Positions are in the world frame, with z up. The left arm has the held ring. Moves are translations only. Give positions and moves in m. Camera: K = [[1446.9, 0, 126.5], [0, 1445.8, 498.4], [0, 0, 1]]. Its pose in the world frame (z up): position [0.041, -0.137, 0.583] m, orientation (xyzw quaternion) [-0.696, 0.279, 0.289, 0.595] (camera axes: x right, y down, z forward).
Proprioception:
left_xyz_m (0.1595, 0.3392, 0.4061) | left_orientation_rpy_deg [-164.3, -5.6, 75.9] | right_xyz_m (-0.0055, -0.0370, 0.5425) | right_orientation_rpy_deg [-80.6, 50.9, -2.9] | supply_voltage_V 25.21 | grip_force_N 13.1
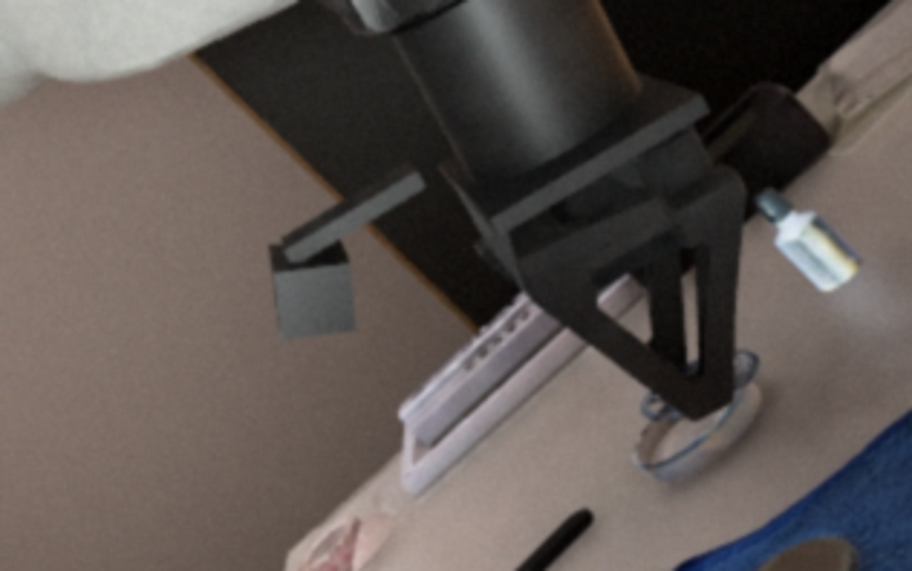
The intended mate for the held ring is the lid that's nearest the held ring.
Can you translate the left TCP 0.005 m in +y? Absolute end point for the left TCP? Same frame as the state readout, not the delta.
(0.1595, 0.3442, 0.4061)
